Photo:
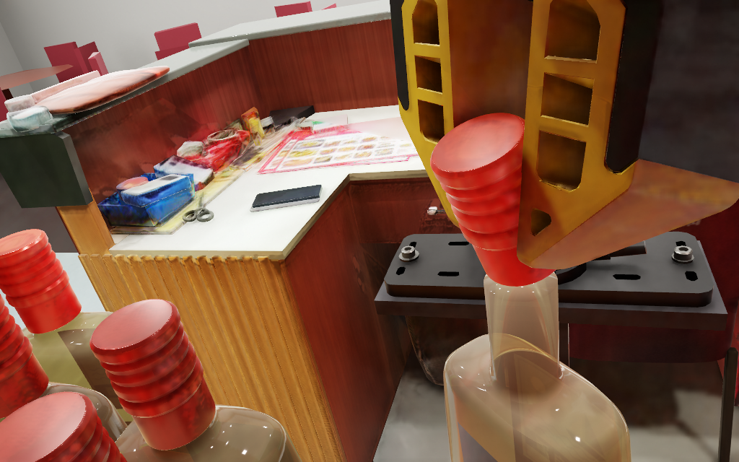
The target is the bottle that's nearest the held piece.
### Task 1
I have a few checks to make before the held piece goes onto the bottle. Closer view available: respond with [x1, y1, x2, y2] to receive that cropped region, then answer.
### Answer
[380, 70, 690, 380]
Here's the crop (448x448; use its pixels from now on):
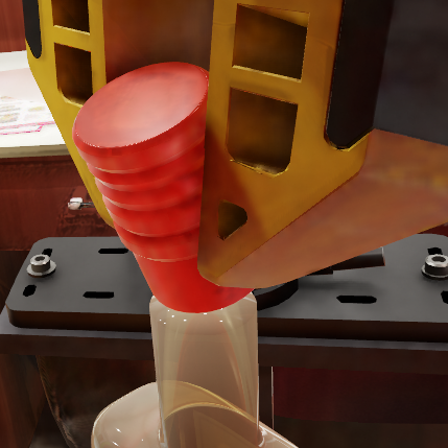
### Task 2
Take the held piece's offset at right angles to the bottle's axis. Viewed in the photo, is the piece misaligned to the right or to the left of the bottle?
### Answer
Right
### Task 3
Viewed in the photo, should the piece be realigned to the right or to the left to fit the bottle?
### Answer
Left
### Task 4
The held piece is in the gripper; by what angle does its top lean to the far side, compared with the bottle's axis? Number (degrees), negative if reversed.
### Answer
-12
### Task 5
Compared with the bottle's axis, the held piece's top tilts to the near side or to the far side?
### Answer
near side
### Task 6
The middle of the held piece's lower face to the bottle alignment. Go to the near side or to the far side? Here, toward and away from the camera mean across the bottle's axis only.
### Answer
near side
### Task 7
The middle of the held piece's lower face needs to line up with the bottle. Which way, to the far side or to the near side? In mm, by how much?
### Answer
near side, 1.3 mm
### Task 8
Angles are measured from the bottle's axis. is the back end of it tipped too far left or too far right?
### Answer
left
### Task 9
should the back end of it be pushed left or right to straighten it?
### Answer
right
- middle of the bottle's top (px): [202, 304]
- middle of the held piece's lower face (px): [207, 270]
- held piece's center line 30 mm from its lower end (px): [153, 136]
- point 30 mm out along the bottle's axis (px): [192, 149]
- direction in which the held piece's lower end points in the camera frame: [0.44, 0.71, 0.55]
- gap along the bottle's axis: 6.3 mm
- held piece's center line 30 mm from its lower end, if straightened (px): [198, 108]
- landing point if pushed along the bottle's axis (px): [209, 299]
